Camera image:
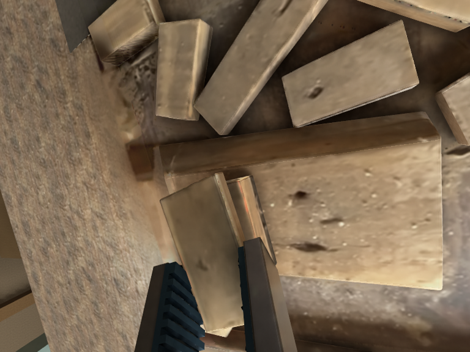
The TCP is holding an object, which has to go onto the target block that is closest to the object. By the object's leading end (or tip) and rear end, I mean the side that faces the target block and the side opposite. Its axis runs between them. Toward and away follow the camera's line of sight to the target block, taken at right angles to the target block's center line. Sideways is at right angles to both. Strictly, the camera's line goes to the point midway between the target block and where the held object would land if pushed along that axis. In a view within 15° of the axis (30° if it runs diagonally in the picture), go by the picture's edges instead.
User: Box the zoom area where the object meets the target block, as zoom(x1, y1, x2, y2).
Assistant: zoom(130, 132, 350, 352)
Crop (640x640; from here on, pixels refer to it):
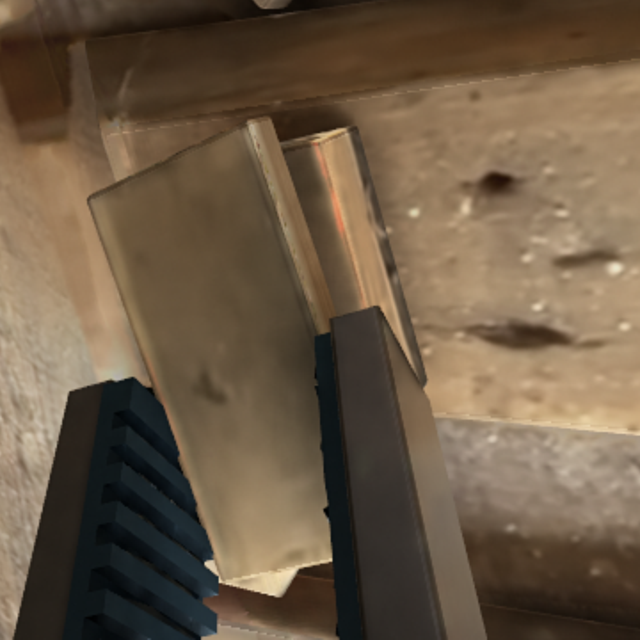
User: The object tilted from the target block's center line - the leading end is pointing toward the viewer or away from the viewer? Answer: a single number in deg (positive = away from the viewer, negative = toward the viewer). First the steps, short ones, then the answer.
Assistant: Leading end at (256, 326)
10 mm back along its center line: (237, 353)
If it were straight, that would be at (217, 358)
The difference has a component of 16.6 px toward the viewer
At about 6.3 px/mm, that's 16.6 / 6.3 = 2.6 mm
Its rear end leans asin(2.6 / 10) = 15° that way, so its leading end points away from the viewer
Final answer: 15
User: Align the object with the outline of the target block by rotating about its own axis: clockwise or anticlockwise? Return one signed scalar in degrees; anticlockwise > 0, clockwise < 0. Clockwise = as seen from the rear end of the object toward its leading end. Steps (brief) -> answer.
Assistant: Across its leading end, its midline runs from (194, 142) to (318, 508)
Matched to the target block, that would run from (205, 138) to (306, 511)
So it's rolled about 4° anticlockwise
Final answer: -4
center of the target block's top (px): (287, 294)
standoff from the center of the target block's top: 10.6 mm
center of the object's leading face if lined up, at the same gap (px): (253, 323)
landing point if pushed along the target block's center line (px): (291, 296)
